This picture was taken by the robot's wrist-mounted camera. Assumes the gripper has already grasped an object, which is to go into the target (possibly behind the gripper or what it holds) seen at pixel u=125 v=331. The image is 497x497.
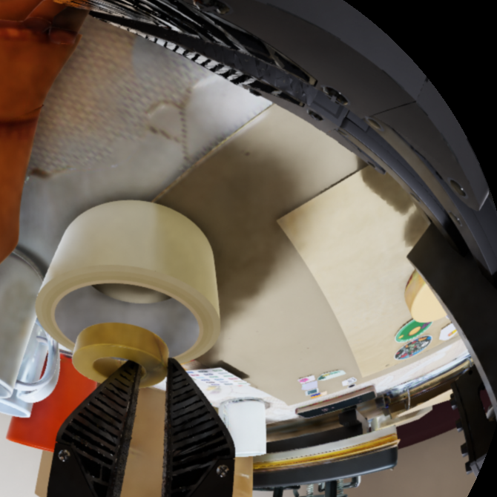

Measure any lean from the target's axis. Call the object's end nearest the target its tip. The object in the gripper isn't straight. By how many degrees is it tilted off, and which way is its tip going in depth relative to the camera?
3.4°, tip away from the camera
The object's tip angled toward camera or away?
away
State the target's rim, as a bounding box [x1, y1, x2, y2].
[54, 283, 199, 361]
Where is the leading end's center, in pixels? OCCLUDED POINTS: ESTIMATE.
[122, 349]
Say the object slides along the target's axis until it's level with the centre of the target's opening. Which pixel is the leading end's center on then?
[124, 332]
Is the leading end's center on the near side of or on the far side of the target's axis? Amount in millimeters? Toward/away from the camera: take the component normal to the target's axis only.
far side, 1.6 mm
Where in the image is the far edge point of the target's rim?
[121, 360]
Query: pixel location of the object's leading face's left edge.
[77, 341]
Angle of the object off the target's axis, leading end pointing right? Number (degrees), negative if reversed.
0.4
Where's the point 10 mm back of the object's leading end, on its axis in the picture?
[119, 366]
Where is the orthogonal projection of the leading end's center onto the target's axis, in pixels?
[123, 347]
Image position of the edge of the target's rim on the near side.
[132, 284]
